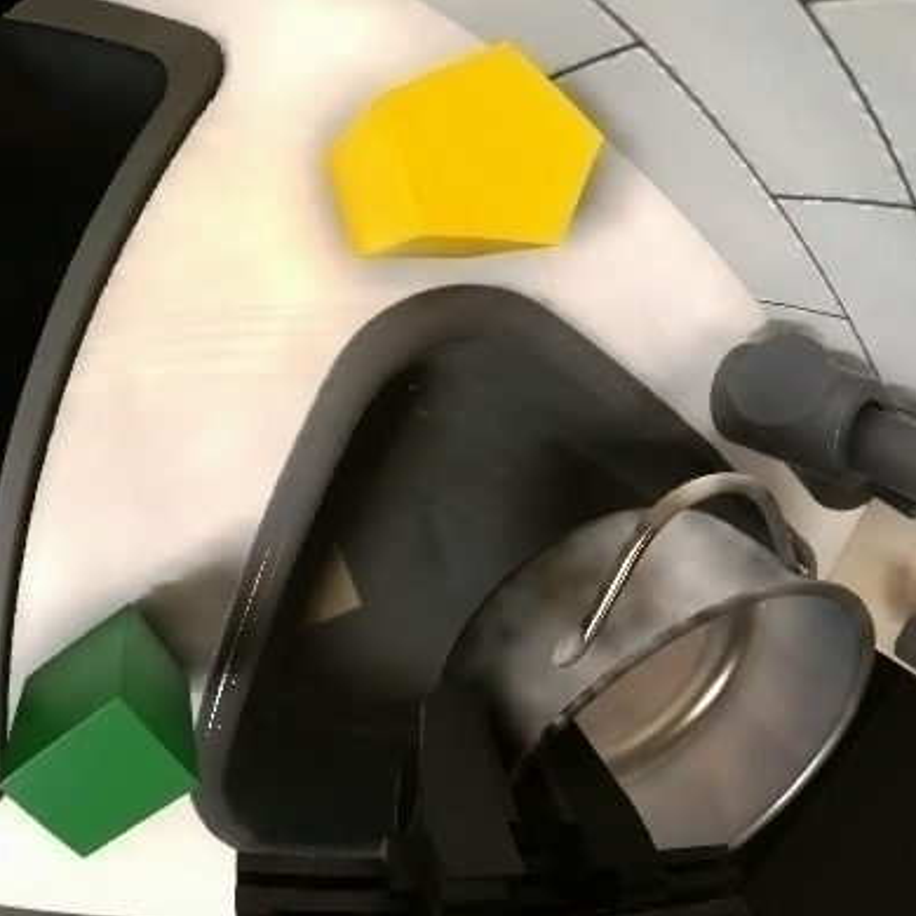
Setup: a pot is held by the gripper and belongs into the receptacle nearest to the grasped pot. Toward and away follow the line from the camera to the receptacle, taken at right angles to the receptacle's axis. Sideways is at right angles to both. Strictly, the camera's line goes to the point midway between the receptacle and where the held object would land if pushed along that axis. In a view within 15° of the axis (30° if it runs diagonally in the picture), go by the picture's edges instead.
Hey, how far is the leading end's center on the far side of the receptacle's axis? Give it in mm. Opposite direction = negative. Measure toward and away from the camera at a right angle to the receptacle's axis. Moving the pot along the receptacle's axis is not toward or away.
-19
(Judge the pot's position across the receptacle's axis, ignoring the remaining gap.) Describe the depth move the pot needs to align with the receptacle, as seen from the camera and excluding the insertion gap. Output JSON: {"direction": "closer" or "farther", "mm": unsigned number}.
{"direction": "farther", "mm": 19}
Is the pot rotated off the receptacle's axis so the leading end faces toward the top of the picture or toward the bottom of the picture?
up
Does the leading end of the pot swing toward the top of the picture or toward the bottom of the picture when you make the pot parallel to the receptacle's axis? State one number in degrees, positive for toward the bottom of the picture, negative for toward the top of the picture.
8
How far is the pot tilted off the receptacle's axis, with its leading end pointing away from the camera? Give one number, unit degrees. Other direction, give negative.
1
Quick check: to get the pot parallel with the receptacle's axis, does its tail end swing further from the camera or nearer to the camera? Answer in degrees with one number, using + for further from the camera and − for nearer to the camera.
1
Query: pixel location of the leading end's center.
x=603, y=662
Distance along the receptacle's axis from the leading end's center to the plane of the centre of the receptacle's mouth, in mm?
13 mm
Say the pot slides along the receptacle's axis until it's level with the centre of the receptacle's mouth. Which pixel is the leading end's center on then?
x=579, y=641
